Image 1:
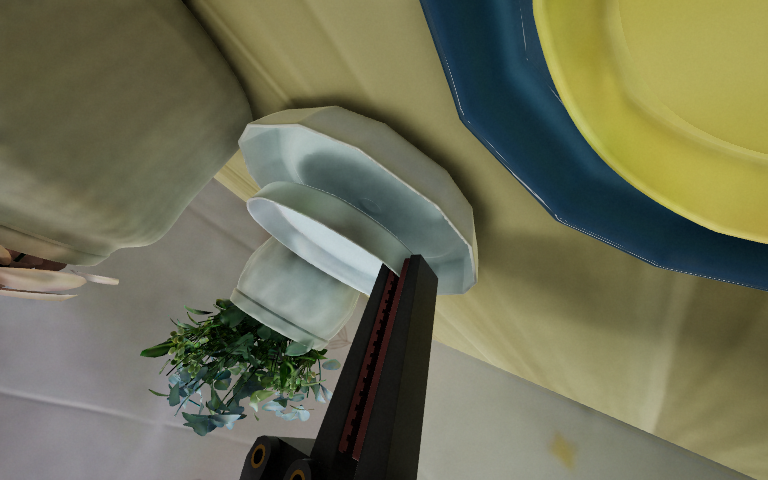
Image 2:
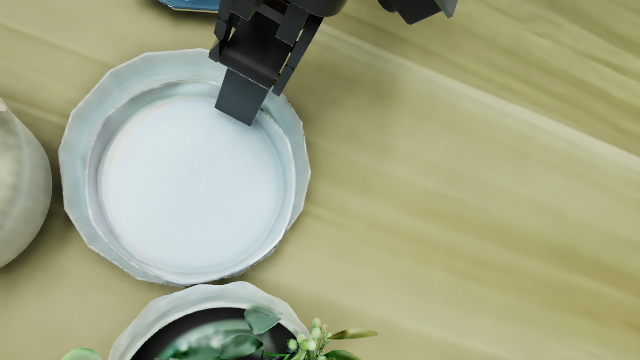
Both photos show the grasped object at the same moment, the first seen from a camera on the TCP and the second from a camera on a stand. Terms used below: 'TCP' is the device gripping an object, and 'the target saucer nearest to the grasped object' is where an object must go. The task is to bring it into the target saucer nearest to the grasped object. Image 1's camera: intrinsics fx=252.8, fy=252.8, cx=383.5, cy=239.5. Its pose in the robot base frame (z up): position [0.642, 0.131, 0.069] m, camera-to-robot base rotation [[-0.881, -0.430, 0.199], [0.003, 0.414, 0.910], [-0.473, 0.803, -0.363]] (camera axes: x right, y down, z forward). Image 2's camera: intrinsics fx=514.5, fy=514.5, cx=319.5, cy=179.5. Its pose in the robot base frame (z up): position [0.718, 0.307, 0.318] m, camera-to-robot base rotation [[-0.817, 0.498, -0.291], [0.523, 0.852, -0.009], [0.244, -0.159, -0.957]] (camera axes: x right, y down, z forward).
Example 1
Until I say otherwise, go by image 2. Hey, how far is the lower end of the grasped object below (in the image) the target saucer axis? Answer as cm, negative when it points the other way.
1.18
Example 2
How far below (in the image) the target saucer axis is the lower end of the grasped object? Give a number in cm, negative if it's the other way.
1.18
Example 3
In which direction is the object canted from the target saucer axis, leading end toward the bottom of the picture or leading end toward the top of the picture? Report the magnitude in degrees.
0°
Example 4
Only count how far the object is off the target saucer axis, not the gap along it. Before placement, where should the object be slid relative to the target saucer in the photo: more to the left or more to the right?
It should be slid more to the left.
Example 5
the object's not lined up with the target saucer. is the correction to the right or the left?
to the left
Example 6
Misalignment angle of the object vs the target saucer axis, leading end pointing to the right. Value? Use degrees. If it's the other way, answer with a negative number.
-1
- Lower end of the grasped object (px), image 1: (347, 239)
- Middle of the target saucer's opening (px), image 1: (353, 232)
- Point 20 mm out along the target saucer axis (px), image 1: (333, 261)
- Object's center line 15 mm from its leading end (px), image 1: (334, 260)
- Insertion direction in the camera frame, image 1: [0.47, -0.80, 0.36]
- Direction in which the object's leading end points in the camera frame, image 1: [0.46, -0.81, 0.35]
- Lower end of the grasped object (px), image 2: (194, 182)
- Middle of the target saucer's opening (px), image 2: (191, 162)
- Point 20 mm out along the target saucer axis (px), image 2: (191, 155)
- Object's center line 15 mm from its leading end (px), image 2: (195, 178)
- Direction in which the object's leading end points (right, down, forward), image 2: [-0.26, 0.15, 0.95]
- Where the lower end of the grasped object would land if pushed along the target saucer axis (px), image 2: (194, 183)
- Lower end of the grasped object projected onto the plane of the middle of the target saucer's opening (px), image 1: (349, 237)
